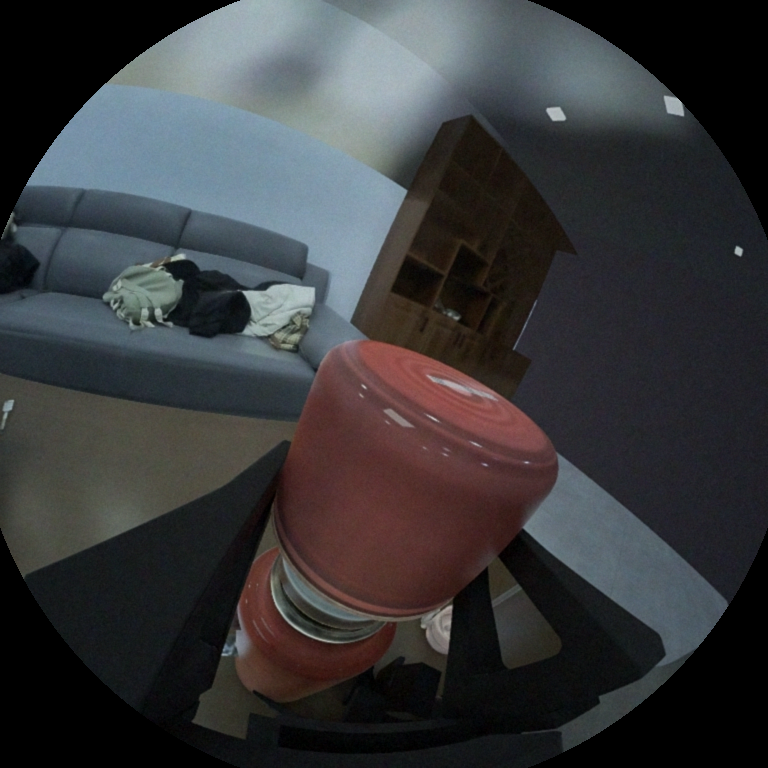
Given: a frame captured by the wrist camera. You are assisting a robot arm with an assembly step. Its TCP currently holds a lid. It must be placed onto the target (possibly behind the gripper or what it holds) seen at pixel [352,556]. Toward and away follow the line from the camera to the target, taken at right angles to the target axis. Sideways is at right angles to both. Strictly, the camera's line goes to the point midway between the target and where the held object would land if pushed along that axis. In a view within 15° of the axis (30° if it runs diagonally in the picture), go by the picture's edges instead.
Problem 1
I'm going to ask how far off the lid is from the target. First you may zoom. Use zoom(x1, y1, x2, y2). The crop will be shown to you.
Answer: zoom(130, 320, 520, 710)
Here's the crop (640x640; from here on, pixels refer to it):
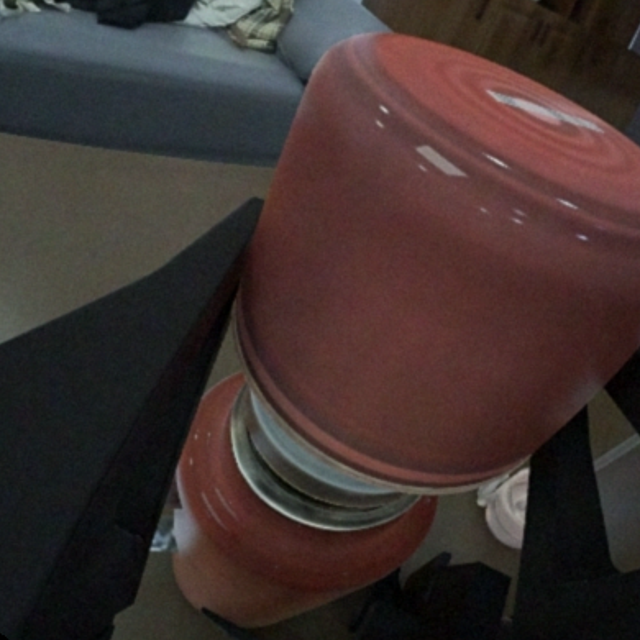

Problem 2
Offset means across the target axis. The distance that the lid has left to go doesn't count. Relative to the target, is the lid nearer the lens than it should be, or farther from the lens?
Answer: Nearer

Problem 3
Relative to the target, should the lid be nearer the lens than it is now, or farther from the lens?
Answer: Farther

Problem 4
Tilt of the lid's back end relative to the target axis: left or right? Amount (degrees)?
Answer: Right, 0.2°
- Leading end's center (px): [404, 338]
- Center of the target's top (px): [365, 388]
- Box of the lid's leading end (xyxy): [231, 229, 550, 494]
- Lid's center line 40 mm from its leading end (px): [508, 164]
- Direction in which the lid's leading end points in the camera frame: [-0.39, 0.87, 0.30]
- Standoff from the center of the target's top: 25 mm
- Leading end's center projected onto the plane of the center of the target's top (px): [361, 403]
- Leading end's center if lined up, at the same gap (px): [407, 323]
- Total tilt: 0.2°
